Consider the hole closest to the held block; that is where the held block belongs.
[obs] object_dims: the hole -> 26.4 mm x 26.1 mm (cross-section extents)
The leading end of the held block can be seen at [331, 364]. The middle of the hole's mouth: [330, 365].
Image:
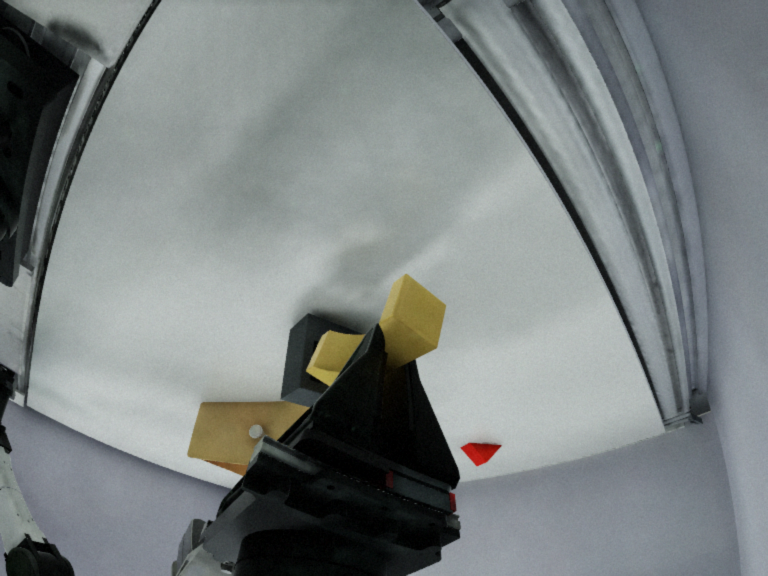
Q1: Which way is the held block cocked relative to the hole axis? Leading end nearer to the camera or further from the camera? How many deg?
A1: further, 2°
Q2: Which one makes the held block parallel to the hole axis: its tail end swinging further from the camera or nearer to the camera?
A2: further
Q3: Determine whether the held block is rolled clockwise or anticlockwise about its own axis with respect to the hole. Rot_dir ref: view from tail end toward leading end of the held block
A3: clockwise
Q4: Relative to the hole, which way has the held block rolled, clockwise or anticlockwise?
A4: clockwise
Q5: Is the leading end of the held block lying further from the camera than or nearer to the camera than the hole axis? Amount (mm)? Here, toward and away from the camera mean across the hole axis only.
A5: nearer, 12 mm
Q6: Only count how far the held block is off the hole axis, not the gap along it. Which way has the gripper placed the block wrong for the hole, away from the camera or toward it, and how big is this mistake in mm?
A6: Toward the camera, 12 mm.
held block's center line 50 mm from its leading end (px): [385, 332]
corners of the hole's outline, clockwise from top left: [314, 340], [350, 352], [348, 391], [310, 379]
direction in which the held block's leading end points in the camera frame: [-0.59, 0.44, 0.67]
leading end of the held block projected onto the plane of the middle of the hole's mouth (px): [316, 374]
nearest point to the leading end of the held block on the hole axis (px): [346, 355]
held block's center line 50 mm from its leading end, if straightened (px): [386, 329]
